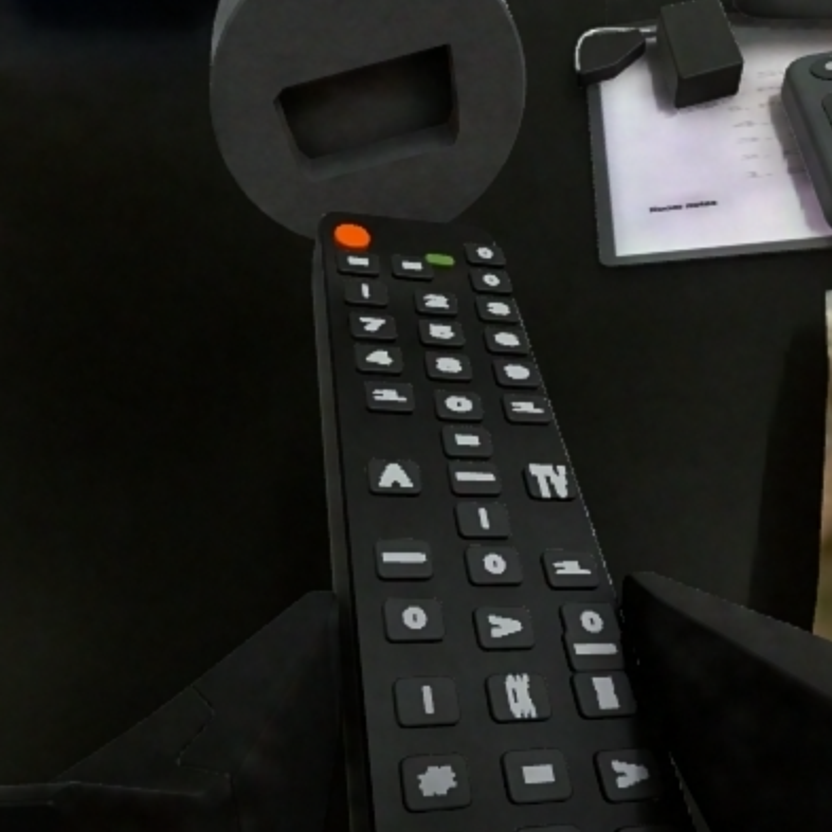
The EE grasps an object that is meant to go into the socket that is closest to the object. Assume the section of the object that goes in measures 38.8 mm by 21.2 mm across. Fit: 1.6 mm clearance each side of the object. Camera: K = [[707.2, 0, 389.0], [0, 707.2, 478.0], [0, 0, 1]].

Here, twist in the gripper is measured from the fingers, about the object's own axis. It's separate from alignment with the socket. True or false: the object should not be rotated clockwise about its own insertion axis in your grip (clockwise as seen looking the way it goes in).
True
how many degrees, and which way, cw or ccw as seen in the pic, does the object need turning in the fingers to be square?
14° ccw
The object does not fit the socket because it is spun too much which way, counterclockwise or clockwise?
clockwise
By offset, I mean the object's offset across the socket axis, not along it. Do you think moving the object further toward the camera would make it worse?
No
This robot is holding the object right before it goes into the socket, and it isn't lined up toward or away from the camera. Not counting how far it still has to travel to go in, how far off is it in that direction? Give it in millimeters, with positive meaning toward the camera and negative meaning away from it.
-11.9 mm
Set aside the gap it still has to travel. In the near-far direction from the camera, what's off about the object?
It's too far from the camera.
